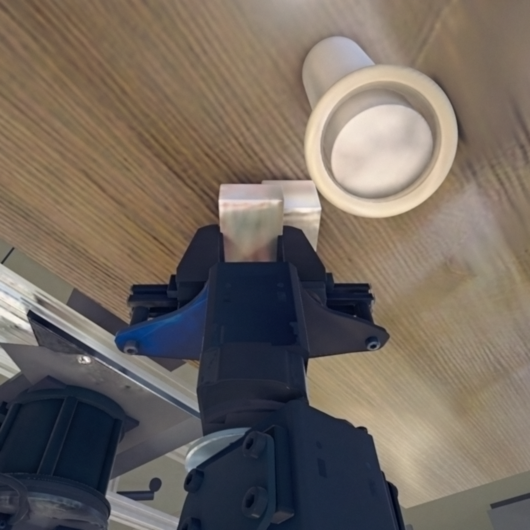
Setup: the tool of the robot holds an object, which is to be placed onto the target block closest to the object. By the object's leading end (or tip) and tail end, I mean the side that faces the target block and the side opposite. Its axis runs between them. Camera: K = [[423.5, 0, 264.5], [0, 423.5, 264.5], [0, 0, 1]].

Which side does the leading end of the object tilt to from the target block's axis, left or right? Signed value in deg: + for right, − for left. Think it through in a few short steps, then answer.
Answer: Leading end at (251, 236)
10 mm back along its center line: (251, 247)
If it were straight, that would be at (251, 248)
The difference has a component of 0.1 px left
At about 2.04 px/mm, that's 0.1 / 2.04 = 0.0 mm
Its tail end leans asin(0.0 / 10) = 0° that way
Final answer: 0
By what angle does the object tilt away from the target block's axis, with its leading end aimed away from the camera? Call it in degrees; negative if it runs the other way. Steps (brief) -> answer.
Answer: Leading end at (251, 236)
10 mm back along its center line: (251, 247)
If it were straight, that would be at (251, 248)
The difference has a component of 0.1 px towards the camera
At about 1.63 px/mm, that's 0.1 / 1.63 = 0.1 mm
Its tail end leans asin(0.1 / 10) = 1° that way, so its leading end points away from the camera
Final answer: 1
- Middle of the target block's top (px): (290, 232)
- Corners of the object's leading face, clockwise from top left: (220, 183), (282, 183), (277, 280), (224, 280)
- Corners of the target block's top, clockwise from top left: (262, 207), (321, 207), (316, 254), (262, 254)
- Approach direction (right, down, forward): [-0.03, -0.63, 0.77]
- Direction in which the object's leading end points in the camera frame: [-0.03, -0.63, 0.78]
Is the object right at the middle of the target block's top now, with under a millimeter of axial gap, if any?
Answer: Yes
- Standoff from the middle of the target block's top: 0.2 mm
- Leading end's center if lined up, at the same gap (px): (290, 232)
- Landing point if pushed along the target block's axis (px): (251, 235)
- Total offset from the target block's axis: 20.1 mm
